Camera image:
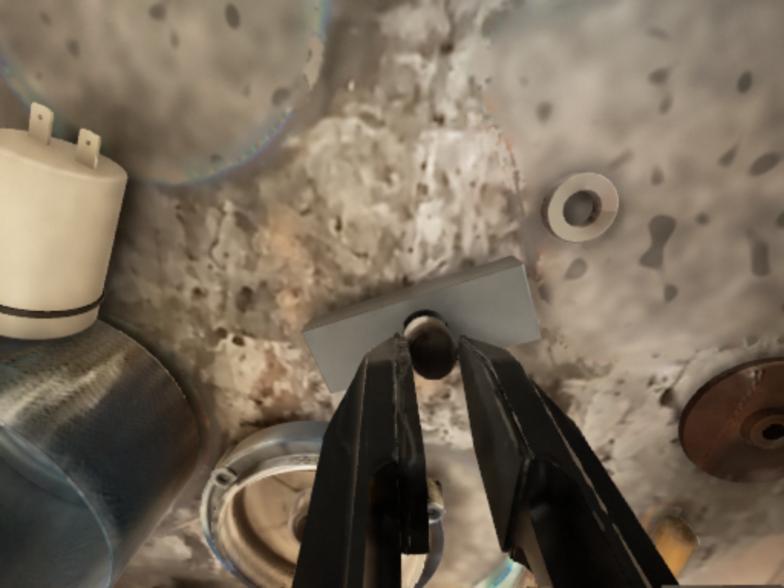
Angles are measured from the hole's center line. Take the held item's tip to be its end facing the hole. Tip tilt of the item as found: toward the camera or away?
As found, the tip is tilted 10° away from the camera.
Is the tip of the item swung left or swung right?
It's swung left.
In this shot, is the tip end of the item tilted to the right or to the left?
It's tilted to the left.
